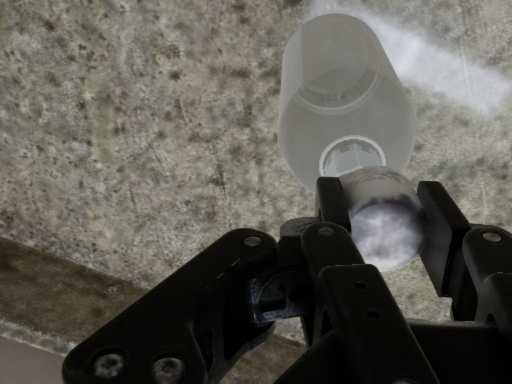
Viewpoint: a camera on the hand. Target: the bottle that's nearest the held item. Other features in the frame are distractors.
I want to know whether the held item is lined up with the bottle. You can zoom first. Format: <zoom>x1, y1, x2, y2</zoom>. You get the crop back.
<zoom>300, 120, 470, 290</zoom>
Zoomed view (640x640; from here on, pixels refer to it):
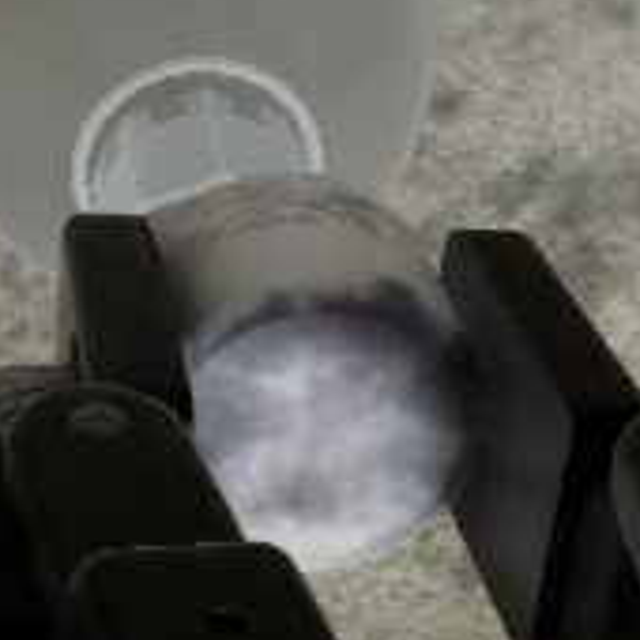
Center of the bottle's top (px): (216, 273)
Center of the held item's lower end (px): (275, 315)
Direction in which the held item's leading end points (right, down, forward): [0.06, -0.43, 0.90]
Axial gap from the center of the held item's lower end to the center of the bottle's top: 17.9 mm
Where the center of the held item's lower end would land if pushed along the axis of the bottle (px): (252, 217)
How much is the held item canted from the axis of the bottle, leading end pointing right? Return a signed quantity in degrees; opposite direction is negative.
-2
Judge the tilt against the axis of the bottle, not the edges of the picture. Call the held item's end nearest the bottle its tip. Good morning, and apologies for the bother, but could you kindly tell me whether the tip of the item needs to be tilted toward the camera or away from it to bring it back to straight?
Toward
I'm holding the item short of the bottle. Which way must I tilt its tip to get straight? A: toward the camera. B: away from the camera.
A
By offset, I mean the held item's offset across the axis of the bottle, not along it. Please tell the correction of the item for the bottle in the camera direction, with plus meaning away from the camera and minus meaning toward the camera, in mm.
+5.6 mm
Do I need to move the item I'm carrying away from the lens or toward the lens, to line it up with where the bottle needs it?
I need to move it away from the lens.
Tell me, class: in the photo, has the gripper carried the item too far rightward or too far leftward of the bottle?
It has carried it too far rightward.
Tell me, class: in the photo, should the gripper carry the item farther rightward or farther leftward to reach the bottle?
It should carry it farther leftward.
